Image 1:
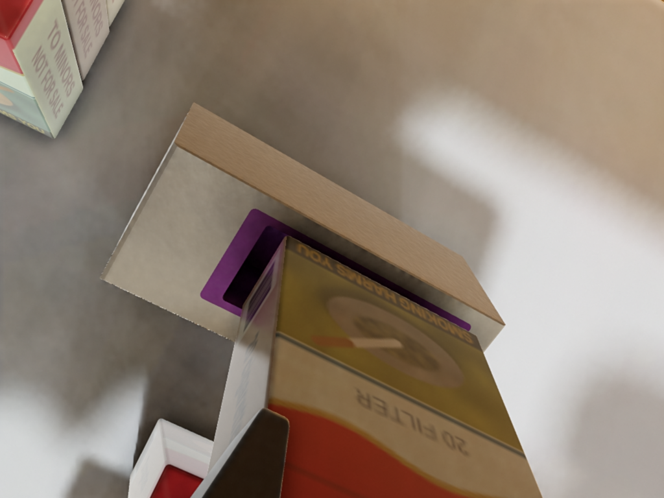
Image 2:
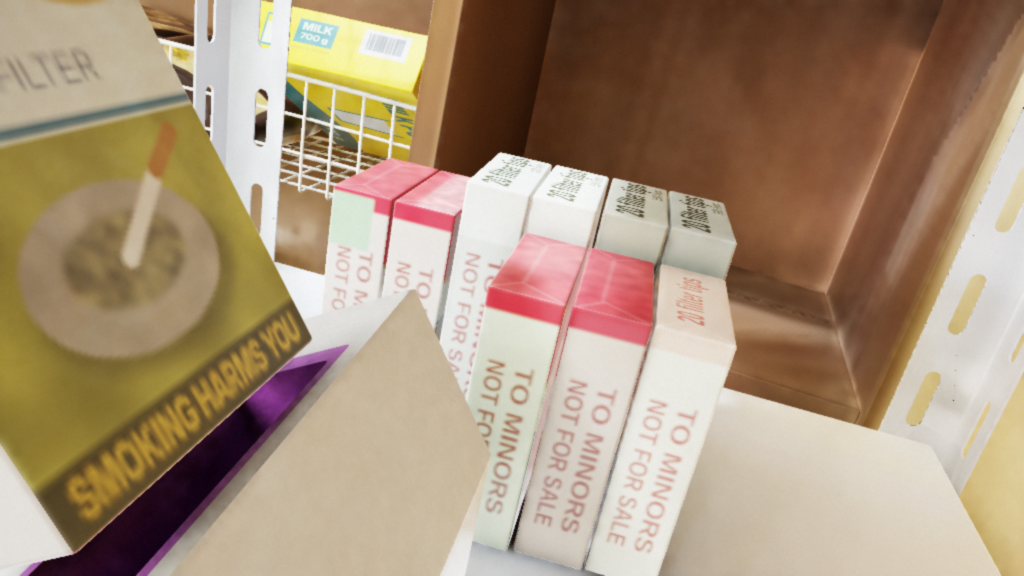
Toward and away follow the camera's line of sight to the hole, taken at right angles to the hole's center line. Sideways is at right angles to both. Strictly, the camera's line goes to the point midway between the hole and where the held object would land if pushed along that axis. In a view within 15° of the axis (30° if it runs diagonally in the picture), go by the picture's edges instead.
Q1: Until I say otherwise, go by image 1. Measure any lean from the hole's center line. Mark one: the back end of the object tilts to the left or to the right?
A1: left
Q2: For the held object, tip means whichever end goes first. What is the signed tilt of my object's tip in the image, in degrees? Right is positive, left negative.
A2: 4°
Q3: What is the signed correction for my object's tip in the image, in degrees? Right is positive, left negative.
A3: -4°
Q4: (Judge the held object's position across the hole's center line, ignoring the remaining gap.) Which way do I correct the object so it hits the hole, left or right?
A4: left
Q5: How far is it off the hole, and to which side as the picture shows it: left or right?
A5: 4.9 mm to the right
